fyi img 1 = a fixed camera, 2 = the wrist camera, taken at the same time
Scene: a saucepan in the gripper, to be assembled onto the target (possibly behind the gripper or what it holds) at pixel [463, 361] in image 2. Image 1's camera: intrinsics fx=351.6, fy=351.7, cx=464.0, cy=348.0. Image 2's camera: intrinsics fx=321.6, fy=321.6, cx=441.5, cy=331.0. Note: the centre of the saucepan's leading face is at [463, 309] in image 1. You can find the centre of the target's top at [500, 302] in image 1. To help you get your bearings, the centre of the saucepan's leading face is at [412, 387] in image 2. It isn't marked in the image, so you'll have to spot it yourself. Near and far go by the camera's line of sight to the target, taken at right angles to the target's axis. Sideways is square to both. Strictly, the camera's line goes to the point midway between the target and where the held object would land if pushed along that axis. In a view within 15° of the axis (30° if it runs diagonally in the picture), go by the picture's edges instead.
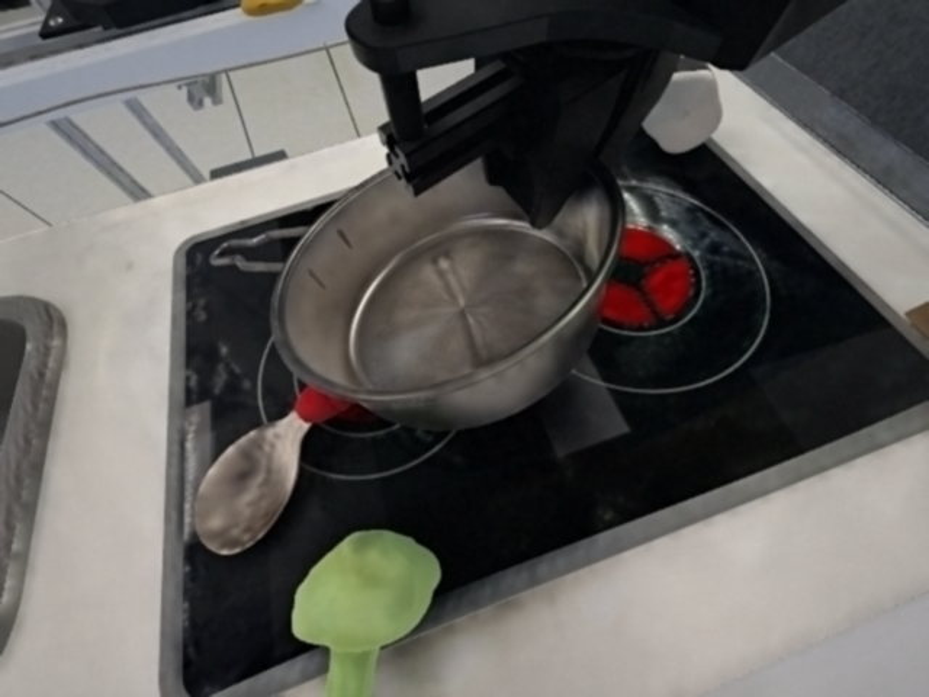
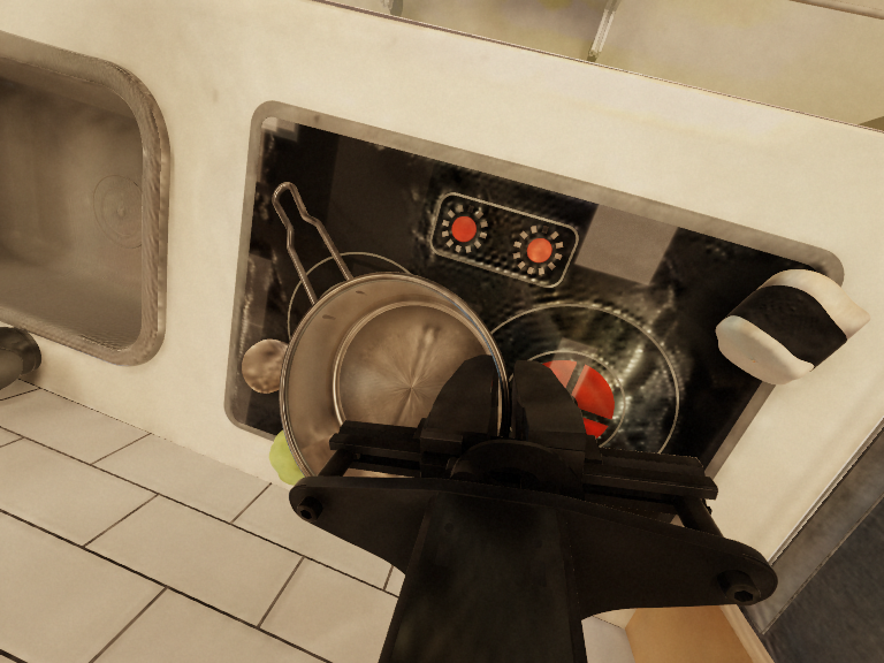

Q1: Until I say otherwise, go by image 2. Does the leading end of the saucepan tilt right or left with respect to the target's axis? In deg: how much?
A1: 11° right

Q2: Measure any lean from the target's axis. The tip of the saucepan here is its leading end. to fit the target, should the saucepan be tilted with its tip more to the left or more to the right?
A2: left

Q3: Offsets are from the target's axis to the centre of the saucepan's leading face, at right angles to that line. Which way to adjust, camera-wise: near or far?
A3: Near.

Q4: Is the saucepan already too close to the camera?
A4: No

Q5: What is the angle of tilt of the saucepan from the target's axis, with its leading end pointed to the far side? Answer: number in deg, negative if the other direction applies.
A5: 11

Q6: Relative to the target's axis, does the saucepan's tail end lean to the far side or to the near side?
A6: near side

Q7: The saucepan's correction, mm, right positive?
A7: 16.6 mm

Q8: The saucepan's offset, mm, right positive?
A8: -16.6 mm
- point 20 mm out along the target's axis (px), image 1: [501, 273]
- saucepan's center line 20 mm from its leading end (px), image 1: [443, 266]
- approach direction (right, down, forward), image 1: [0.07, 0.43, 0.90]
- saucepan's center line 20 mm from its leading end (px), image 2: [395, 394]
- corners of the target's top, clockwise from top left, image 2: [262, 110], [836, 268], [636, 578], [230, 419]
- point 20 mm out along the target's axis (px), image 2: [457, 375]
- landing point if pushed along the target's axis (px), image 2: [424, 369]
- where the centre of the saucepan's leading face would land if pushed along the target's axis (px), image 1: [467, 340]

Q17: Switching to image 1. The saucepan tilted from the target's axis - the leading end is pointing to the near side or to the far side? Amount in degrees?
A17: 9° to the near side

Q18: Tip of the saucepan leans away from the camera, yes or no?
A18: No

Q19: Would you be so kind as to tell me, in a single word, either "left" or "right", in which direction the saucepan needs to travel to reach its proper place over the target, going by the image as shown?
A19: right

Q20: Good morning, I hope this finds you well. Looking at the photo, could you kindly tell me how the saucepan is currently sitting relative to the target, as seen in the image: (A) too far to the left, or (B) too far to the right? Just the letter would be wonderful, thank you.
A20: A
